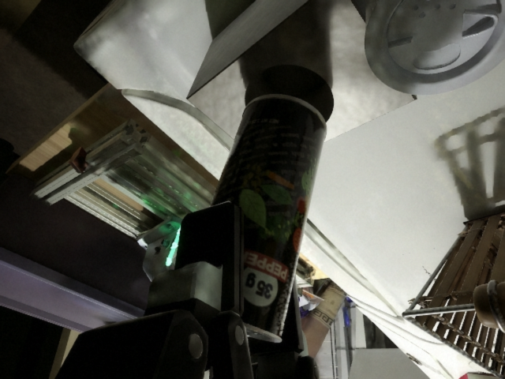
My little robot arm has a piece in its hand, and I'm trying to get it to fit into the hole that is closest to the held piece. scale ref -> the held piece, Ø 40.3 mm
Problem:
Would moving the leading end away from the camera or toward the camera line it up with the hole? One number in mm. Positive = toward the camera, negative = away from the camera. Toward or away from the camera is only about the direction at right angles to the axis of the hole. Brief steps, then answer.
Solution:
Leading end at [284, 124], hole at [288, 104]
Gap along the axis ≈ 12.0 mm
Pushed straight in, it lands at [287, 108]
Its miss has a component of 4.1 px away from the camera
Scale that way ≈ 1.63 px/mm
Offset = 4.1 / 1.63 = 2.5 mm
So: 2.5
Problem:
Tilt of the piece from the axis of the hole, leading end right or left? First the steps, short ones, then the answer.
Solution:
Leading end at [284, 124]
50 mm back along its center line: [256, 219]
If it were straight, that would be at [269, 212]
The difference has a component of 11.7 px left
At about 2.52 px/mm, that's 11.7 / 2.52 = 4.6 mm
Its tail end leans asin(4.6 / 50) = 5° that way, so its leading end points right
So: Right
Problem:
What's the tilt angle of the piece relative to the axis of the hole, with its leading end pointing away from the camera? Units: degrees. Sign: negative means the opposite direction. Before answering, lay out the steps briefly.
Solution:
If it were straight, the piece would be seen about 42° from end-on
It's seen about 52° from end-on
Its tail end leans 52 - 42 = 10° away from the camera, so its leading end points toward the camera
So: -10
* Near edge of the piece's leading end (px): [288, 94]
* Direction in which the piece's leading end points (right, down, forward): [0.27, -0.85, 0.45]
